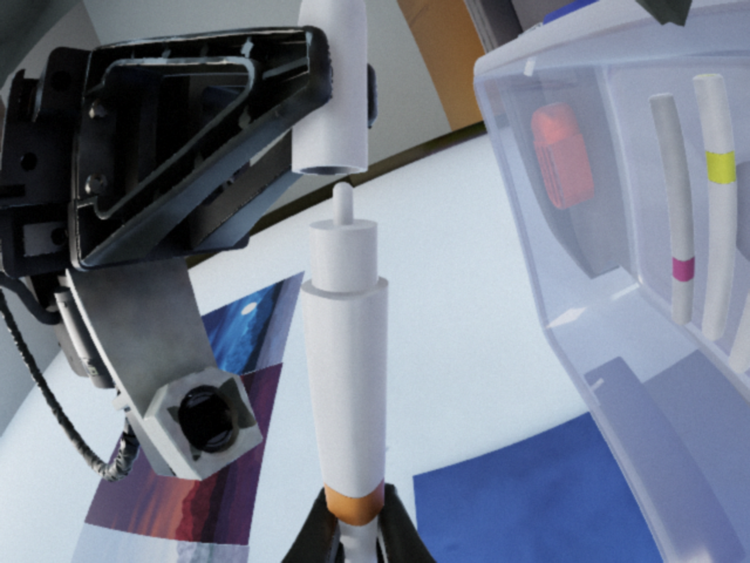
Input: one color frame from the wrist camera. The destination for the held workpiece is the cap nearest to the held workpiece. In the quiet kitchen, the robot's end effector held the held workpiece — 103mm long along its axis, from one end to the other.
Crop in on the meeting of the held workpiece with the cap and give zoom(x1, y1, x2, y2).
zoom(150, 100, 540, 490)
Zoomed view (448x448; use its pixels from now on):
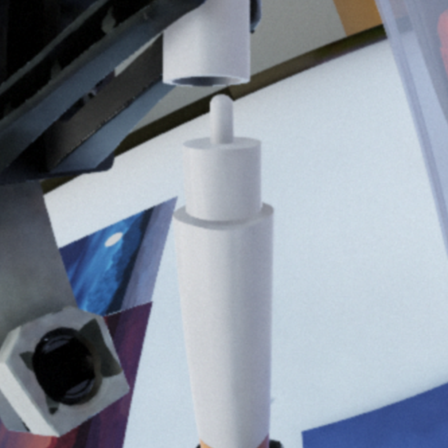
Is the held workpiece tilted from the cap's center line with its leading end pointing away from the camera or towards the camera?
Towards
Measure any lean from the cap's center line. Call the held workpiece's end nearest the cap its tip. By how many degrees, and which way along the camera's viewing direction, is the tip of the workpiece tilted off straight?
8.9° toward the camera
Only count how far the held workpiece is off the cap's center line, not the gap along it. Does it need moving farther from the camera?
Yes.
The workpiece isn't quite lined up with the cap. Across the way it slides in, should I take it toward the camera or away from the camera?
away
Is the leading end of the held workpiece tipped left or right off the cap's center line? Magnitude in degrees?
Left, 0.7°
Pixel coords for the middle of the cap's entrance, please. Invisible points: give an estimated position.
[206, 81]
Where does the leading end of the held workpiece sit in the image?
[221, 94]
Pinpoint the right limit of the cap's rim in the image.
[241, 80]
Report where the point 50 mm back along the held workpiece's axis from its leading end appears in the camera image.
[232, 393]
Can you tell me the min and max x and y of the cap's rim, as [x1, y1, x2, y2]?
[171, 75, 241, 85]
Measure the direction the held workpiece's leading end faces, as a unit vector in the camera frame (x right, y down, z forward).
[0.00, -0.94, -0.33]
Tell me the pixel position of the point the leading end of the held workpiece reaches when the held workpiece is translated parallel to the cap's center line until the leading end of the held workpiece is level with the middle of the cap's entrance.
[221, 66]
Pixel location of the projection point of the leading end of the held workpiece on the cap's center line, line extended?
[206, 103]
